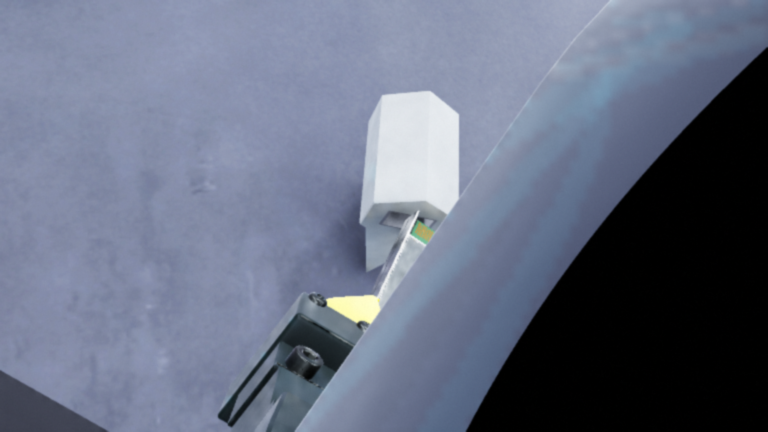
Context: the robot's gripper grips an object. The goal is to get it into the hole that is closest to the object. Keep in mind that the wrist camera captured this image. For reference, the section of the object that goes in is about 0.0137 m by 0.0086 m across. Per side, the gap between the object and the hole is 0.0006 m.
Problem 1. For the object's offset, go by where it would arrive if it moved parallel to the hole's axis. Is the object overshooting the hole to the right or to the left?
right
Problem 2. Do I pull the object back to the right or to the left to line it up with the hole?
left
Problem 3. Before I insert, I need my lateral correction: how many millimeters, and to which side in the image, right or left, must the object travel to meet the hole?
7.0 mm, left
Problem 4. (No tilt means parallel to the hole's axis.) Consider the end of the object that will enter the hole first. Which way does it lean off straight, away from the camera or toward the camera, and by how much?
Away from the camera, 10°
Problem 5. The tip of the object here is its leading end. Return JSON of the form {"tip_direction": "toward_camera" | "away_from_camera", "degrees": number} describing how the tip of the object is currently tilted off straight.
{"tip_direction": "away_from_camera", "degrees": 10}
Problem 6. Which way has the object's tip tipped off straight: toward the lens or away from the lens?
Away from the lens, by 10°.
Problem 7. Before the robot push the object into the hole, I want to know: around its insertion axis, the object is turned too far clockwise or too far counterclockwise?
Too far clockwise
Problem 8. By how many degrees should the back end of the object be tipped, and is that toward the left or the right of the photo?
18°, toward the right.
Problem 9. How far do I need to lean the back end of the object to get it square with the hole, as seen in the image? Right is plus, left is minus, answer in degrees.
18°
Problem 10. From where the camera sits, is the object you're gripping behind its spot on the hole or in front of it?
In front
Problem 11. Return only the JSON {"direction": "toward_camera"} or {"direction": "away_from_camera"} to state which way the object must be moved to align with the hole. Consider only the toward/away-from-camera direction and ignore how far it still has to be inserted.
{"direction": "away_from_camera"}
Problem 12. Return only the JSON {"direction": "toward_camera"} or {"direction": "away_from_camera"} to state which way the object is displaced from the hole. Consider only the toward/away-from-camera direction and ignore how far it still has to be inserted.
{"direction": "toward_camera"}
